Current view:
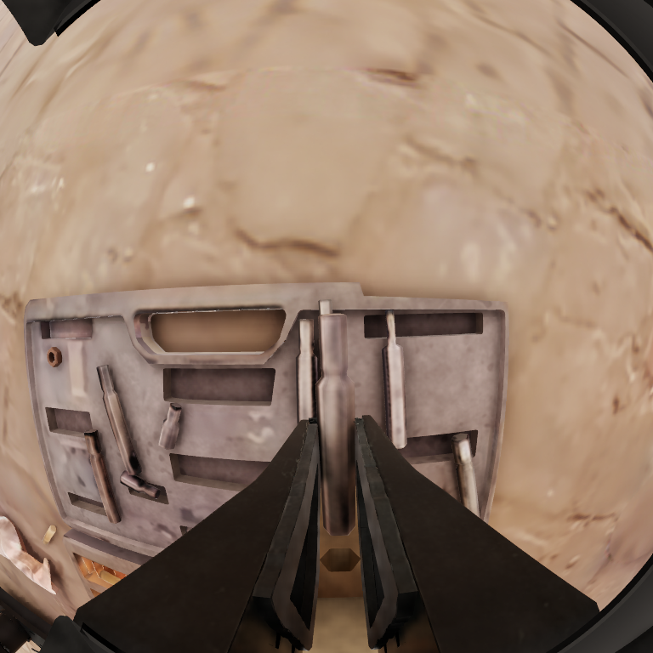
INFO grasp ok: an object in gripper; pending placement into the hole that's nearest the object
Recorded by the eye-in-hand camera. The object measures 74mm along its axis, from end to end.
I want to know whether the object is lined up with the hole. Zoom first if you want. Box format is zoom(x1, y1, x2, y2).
zoom(210, 420, 410, 620)
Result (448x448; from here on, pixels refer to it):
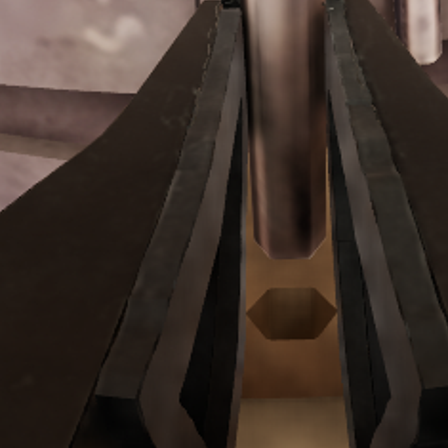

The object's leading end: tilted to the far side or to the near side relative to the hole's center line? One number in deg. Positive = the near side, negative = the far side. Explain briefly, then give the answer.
If it were straight, the object would be seen about 52° from end-on
It's seen about 48° from end-on
Its tail end leans 52 - 48 = 4° to the near side, so its leading end points to the far side
Answer: -4

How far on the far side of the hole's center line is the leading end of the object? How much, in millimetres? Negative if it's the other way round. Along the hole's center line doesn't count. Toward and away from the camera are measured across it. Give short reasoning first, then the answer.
Leading end at (290, 242), hole at (291, 312)
Gap along the axis ≈ 16.3 mm
Pushed straight in, it lands at (292, 313)
Its miss has a component of 1.2 px to the near side
Scale that way ≈ 3.79 px/mm
Offset = 1.2 / 3.79 = 0.3 mm
Answer: -0.3

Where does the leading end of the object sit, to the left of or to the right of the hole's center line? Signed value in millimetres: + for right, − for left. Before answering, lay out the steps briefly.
Leading end at (290, 242), hole at (291, 312)
Gap along the axis ≈ 16.3 mm
Pushed straight in, it lands at (292, 313)
Its miss has a component of 0.4 px right
Scale that way ≈ 6.05 px/mm
Offset = 0.4 / 6.05 = 0.1 mm
Answer: +0.1
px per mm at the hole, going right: 6.0
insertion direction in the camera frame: [0.04, 1.00, 0.03]
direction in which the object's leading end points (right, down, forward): [0.04, 0.99, 0.10]
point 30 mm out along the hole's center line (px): (287, 171)
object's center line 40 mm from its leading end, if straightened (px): (283, 11)
